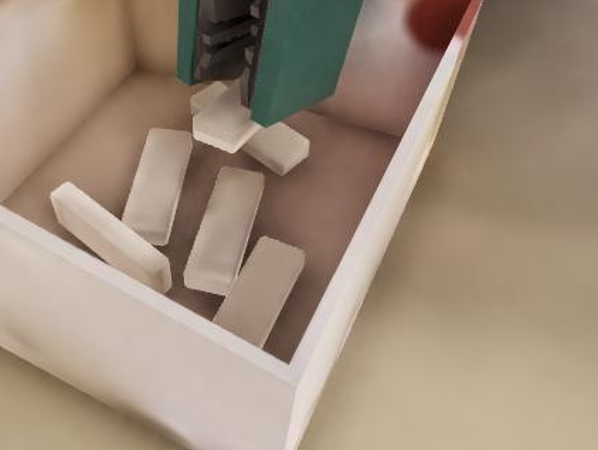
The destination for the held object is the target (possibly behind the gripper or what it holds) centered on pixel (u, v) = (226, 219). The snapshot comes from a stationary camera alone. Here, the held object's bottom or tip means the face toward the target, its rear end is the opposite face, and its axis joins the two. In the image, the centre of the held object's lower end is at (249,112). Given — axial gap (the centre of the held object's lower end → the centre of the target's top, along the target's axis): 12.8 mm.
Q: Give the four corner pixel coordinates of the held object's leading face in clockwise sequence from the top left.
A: (190,139), (263,75), (302,88), (233,156)
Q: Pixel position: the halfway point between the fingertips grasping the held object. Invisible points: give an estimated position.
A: (257,82)
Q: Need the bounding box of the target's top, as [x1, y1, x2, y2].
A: [181, 163, 265, 284]
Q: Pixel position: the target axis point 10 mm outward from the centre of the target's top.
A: (225,189)
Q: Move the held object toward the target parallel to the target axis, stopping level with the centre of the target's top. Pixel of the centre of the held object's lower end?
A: (248,153)
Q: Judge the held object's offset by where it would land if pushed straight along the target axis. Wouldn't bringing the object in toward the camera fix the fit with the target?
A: Yes
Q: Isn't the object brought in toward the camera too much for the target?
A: No
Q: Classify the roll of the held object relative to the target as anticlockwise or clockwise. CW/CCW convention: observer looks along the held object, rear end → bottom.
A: clockwise
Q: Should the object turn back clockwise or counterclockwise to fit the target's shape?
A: counterclockwise
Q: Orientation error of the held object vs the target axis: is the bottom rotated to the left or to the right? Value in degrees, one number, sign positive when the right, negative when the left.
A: -3
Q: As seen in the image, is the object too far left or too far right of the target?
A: Too far right
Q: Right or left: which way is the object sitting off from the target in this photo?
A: right
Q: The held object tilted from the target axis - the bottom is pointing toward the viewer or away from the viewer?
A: toward
